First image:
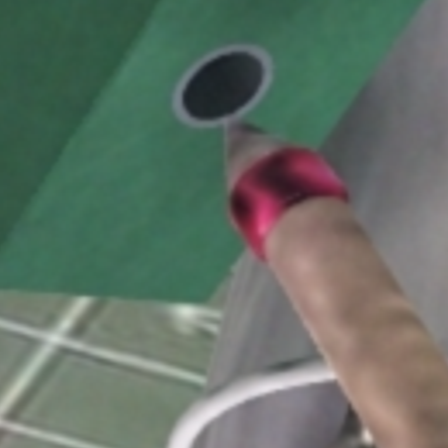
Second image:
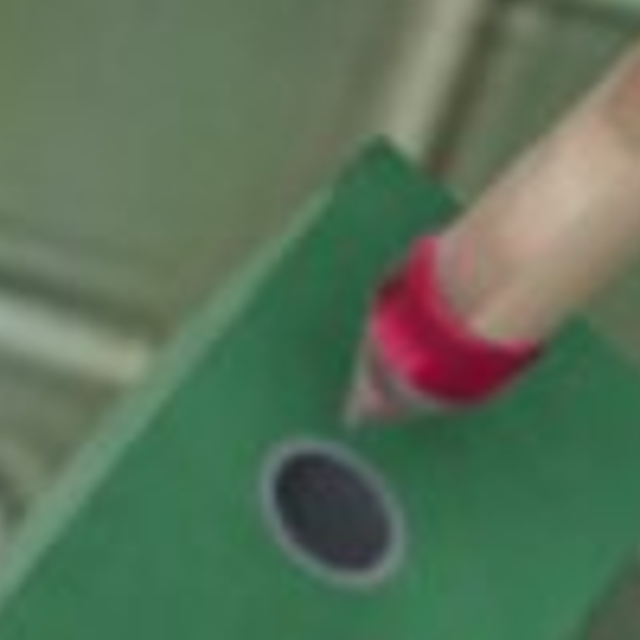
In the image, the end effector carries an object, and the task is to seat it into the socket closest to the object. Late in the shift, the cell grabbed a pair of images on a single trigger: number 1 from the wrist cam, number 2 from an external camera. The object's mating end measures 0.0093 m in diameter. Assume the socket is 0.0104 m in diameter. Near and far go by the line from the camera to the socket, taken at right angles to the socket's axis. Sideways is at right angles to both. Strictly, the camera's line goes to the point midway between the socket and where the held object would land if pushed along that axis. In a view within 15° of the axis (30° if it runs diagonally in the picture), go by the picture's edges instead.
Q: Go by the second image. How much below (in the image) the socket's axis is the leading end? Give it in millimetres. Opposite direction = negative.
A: -4.0
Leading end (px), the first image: (227, 117)
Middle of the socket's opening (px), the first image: (223, 86)
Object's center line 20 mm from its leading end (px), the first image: (306, 242)
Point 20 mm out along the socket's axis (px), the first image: (300, 205)
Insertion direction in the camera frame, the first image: [-0.48, -0.70, 0.53]
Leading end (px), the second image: (349, 423)
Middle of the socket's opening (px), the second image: (332, 512)
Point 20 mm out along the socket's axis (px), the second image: (478, 376)
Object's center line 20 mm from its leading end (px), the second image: (494, 284)
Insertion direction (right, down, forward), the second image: [-0.49, 0.48, 0.72]
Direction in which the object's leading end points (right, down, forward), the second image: [-0.49, 0.49, 0.73]
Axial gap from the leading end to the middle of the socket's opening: 7.0 mm
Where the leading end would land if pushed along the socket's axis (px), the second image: (298, 470)
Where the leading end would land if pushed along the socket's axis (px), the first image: (201, 76)

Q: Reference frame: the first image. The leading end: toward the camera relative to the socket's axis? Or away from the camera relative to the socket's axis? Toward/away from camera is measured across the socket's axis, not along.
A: Toward

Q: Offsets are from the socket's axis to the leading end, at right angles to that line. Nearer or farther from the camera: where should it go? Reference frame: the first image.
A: farther
